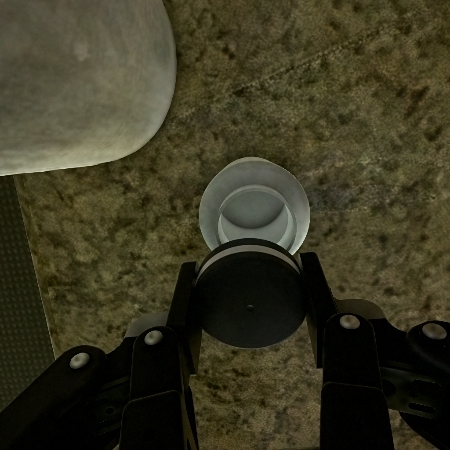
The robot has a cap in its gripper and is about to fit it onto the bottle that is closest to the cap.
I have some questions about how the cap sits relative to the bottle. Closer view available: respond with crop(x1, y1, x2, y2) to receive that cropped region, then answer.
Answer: crop(140, 140, 390, 390)
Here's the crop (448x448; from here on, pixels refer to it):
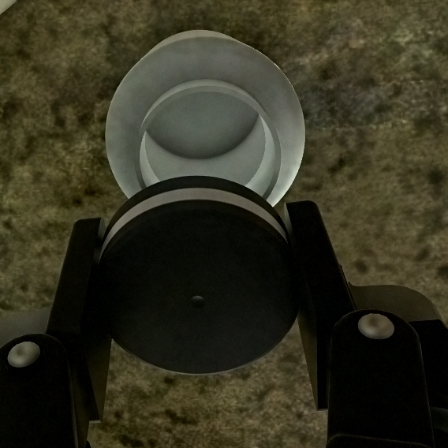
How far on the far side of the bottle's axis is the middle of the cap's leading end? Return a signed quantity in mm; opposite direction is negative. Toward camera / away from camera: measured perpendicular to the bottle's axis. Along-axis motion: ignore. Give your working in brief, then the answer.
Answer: Leading end at (195, 257), bottle at (207, 159)
Gap along the axis ≈ 7.2 mm
Pushed straight on, it lands at (195, 244)
Its miss has a component of 84.5 px to the far side
Scale that way ≈ 4.38 px/mm
Offset = 84.5 / 4.38 = 19.3 mm
So: 19.3
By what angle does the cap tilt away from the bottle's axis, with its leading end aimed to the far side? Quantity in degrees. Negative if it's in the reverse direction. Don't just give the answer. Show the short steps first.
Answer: If it were straight, the cap would be seen about 22° from end-on
It's seen about 36° from end-on
Its tail end leans 36 - 22 = 14° to the far side, so its leading end points to the near side
So: -14
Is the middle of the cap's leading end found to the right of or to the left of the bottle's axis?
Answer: left
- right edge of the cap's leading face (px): (290, 251)
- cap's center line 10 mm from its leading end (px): (196, 287)
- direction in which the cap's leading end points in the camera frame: [0.04, -0.44, 0.90]
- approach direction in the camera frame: [0.06, -0.22, 0.98]
